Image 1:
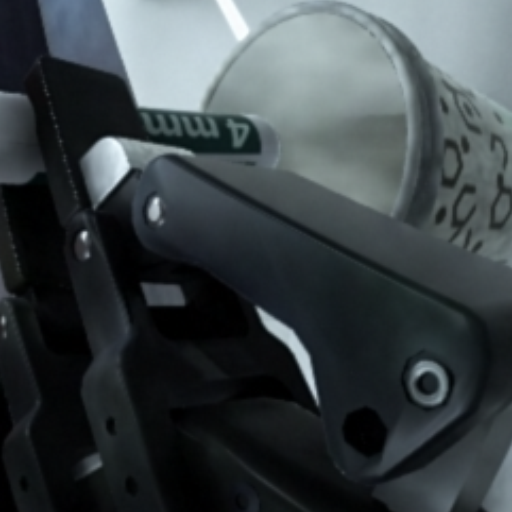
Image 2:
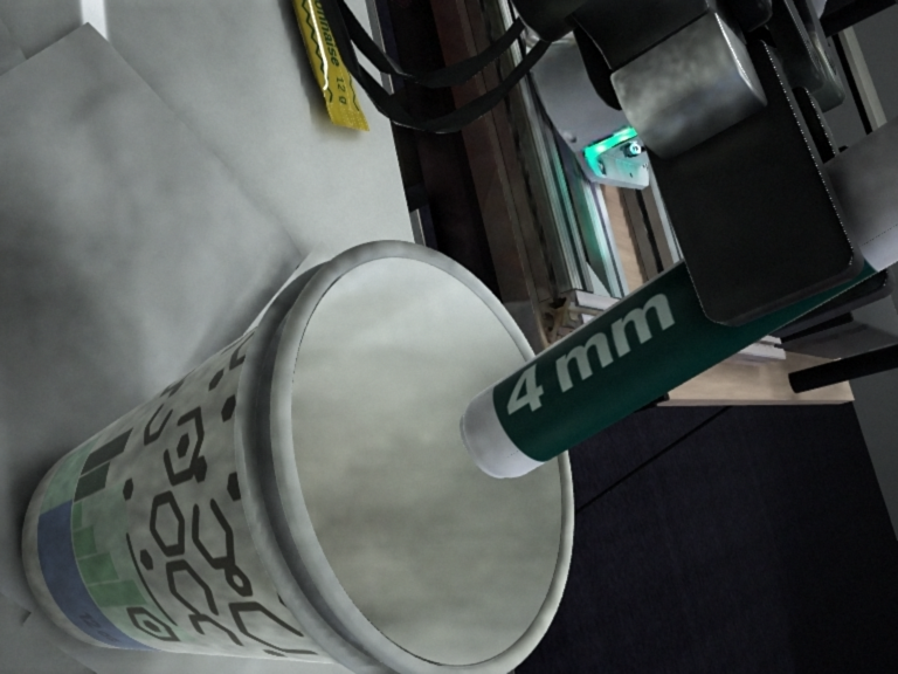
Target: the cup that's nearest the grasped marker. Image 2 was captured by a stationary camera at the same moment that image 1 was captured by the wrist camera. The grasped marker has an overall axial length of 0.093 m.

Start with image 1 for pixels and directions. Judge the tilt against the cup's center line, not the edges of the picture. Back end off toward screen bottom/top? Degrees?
Toward screen bottom, 8°

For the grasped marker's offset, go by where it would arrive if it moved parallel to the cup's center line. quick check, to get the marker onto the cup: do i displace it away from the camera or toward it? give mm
toward the camera, 0.8 mm

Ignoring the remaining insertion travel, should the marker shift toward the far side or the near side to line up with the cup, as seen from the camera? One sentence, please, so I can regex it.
It should shift toward the near side.

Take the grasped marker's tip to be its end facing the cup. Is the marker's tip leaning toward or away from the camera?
It's leaning away from the camera.

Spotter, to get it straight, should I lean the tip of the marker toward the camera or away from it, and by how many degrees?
Toward the camera, 11°

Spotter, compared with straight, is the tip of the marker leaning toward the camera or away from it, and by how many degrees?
Away from the camera, 11°
